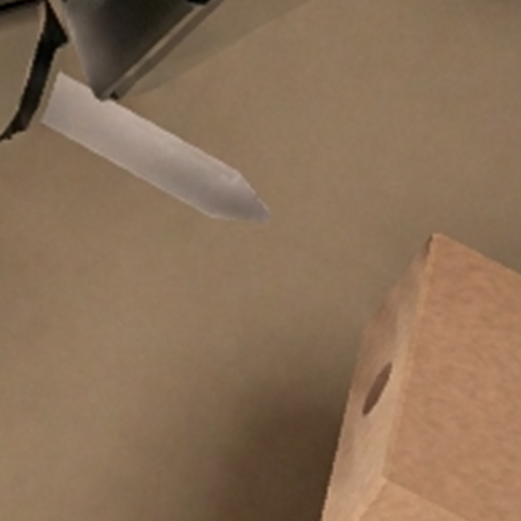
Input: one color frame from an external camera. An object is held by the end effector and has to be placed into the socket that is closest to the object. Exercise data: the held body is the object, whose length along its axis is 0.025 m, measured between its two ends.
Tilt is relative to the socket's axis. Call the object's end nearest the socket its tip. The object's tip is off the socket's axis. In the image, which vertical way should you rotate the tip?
Up

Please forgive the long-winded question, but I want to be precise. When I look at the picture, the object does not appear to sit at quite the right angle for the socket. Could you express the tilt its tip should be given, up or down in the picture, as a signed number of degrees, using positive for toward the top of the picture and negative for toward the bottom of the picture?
+2°

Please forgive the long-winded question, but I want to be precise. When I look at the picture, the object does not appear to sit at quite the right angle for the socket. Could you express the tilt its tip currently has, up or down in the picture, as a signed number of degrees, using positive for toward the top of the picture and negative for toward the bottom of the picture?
-2°

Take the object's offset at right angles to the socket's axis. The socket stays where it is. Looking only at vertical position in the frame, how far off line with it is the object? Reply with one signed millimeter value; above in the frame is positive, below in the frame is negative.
+8.4 mm

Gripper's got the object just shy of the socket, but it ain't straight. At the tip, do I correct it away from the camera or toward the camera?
Away
